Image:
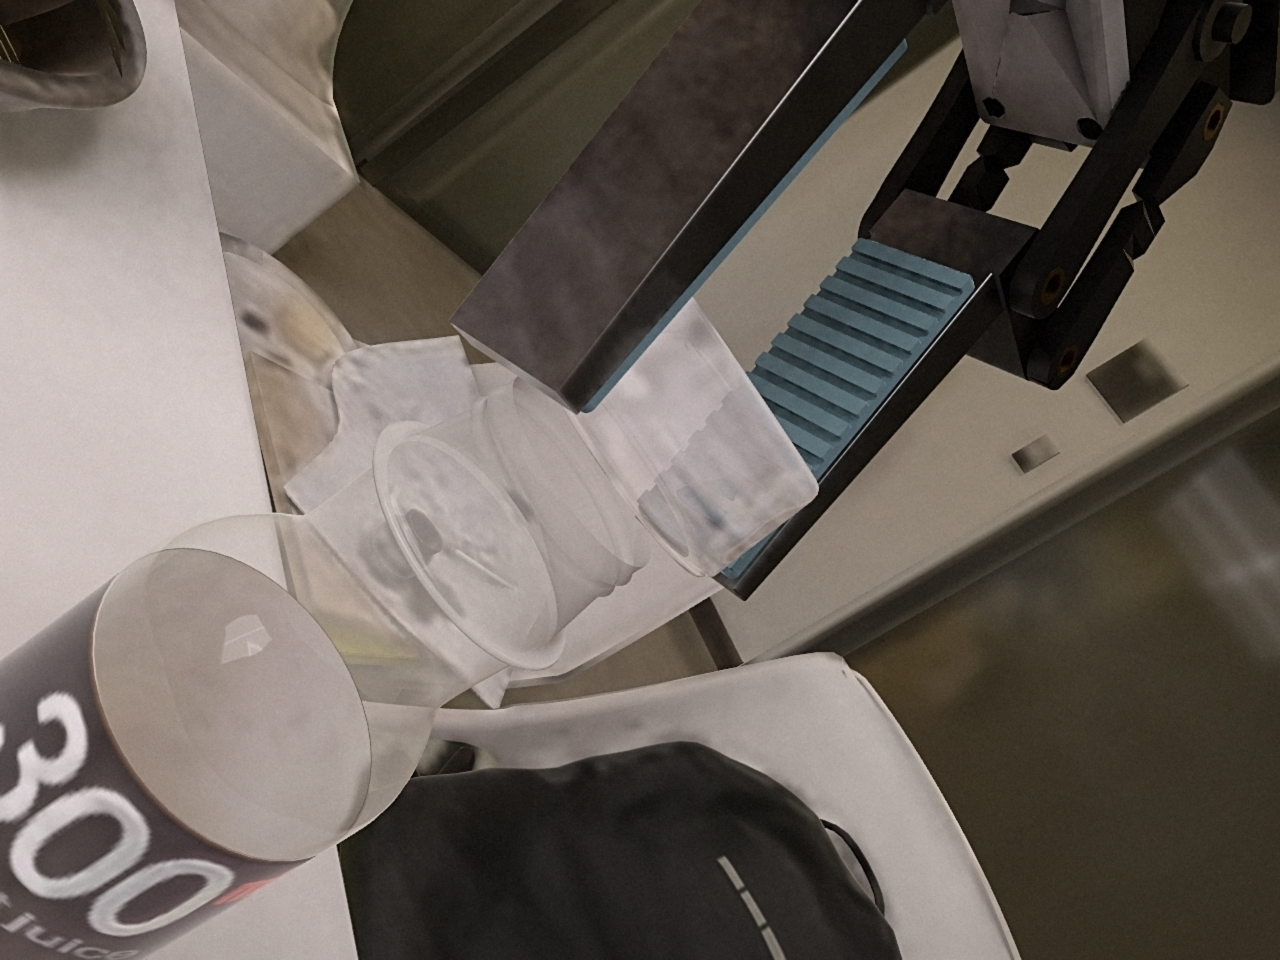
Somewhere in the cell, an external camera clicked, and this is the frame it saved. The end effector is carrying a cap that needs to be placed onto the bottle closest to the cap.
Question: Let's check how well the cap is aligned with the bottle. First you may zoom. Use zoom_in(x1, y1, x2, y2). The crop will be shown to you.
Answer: zoom_in(430, 240, 820, 630)
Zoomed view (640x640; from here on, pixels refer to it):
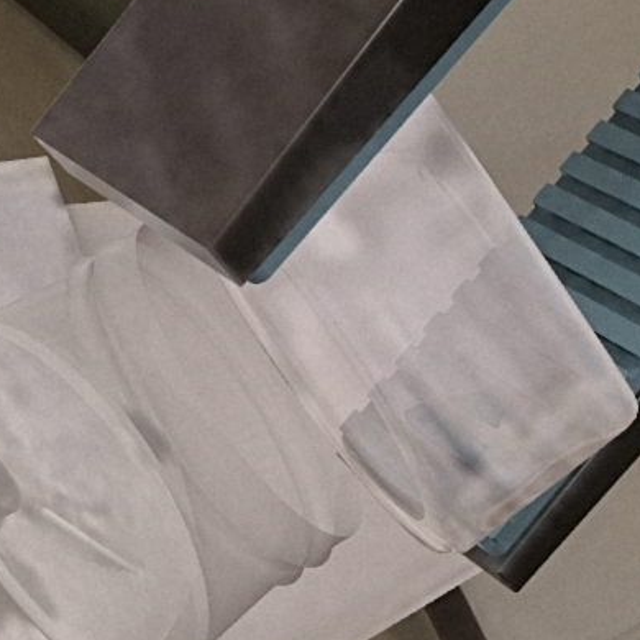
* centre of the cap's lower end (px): (310, 350)
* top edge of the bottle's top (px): (116, 233)
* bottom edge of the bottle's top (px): (334, 557)
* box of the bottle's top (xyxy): [100, 236, 338, 562]
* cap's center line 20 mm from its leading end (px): (508, 214)
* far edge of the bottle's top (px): (268, 368)
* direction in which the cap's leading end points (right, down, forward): [-0.82, 0.56, 0.13]
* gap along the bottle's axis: 9 mm
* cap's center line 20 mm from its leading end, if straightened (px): (509, 218)
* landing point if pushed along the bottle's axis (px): (226, 406)

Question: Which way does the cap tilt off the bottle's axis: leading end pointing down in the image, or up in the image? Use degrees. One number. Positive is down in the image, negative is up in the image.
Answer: +1

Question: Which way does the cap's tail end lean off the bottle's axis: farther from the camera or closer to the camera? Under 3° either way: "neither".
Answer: farther
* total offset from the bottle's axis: 2 mm
